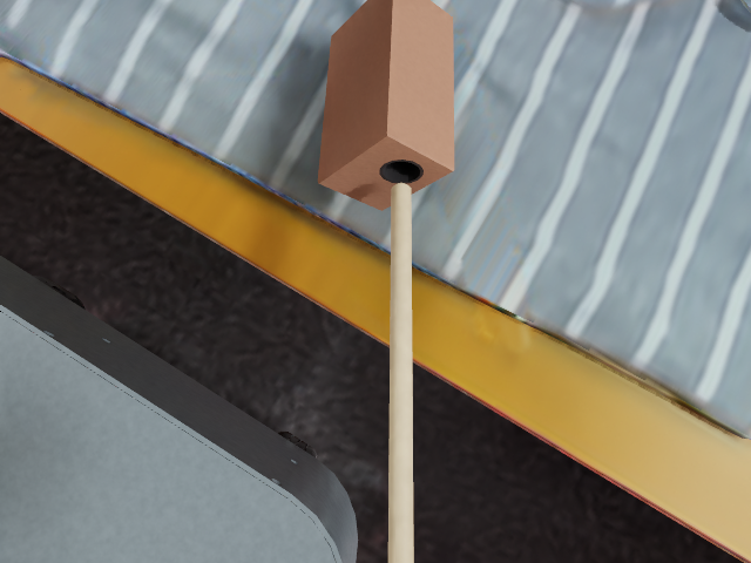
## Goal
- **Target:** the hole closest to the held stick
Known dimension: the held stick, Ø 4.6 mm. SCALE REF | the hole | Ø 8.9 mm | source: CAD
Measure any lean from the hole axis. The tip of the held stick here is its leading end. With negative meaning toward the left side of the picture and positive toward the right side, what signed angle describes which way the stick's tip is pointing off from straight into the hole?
-2°
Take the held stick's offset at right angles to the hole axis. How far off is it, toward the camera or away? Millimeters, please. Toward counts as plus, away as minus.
+1.6 mm
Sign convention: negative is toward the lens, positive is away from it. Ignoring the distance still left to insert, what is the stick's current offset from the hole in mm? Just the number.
-1.6
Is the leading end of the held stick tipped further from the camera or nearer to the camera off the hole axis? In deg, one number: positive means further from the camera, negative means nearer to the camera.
1
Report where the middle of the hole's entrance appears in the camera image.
(401, 172)
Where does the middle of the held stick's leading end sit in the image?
(401, 185)
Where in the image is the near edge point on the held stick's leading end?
(401, 180)
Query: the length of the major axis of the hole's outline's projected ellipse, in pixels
38 px
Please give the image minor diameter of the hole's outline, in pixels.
21 px
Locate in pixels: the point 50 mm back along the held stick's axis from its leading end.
(400, 406)
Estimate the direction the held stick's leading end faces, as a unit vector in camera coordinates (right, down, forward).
[0.02, -0.93, 0.38]
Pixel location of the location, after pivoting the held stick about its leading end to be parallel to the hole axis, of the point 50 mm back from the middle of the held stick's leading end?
(394, 407)
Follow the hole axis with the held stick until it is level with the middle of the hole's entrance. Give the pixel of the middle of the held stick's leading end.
(401, 168)
